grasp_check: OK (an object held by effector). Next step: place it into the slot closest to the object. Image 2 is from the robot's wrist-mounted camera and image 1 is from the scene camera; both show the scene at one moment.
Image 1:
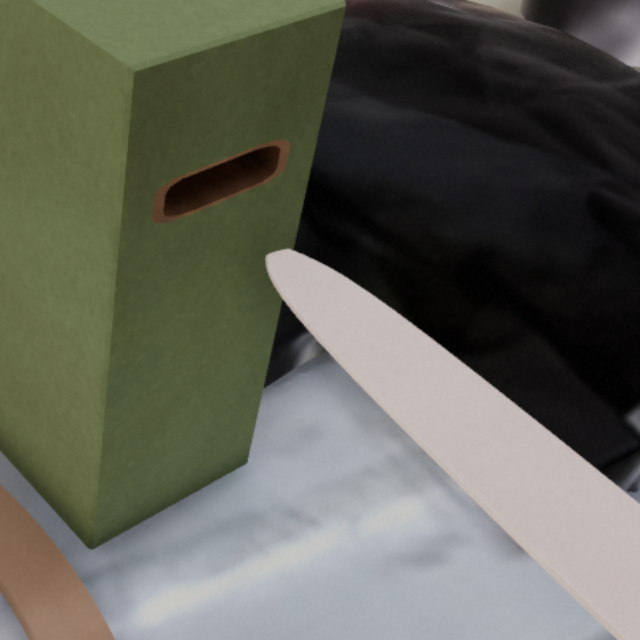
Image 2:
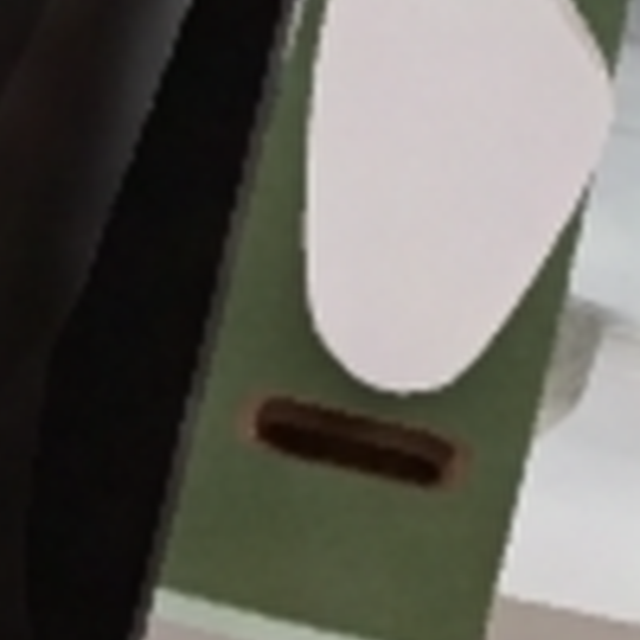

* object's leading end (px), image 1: [277, 254]
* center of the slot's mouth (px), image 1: [223, 180]
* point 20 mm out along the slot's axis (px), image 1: [346, 269]
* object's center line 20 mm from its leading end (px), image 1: [404, 366]
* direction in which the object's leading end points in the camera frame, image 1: [-0.61, -0.64, 0.47]
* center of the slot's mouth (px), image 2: [354, 442]
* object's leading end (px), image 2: [373, 378]
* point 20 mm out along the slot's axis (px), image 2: [371, 403]
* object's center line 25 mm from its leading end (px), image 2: [402, 282]
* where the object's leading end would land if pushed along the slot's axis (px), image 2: [365, 399]
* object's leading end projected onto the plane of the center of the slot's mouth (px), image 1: [219, 210]
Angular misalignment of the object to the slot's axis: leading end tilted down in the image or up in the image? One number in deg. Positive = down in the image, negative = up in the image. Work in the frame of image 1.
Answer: -4
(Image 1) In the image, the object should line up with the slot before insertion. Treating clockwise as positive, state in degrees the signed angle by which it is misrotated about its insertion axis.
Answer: +12°
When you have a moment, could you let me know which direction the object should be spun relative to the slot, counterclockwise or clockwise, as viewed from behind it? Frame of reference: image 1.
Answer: Counterclockwise
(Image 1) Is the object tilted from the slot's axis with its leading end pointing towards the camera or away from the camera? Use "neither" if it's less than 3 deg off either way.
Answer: towards
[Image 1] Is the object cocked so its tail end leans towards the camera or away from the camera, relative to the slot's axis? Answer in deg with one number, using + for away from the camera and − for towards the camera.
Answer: 5
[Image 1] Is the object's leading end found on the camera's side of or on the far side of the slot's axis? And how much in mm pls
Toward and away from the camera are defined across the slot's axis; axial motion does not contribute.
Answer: 3 mm to the far side
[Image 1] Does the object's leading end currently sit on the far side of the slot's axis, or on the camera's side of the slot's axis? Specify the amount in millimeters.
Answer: 3 mm to the far side
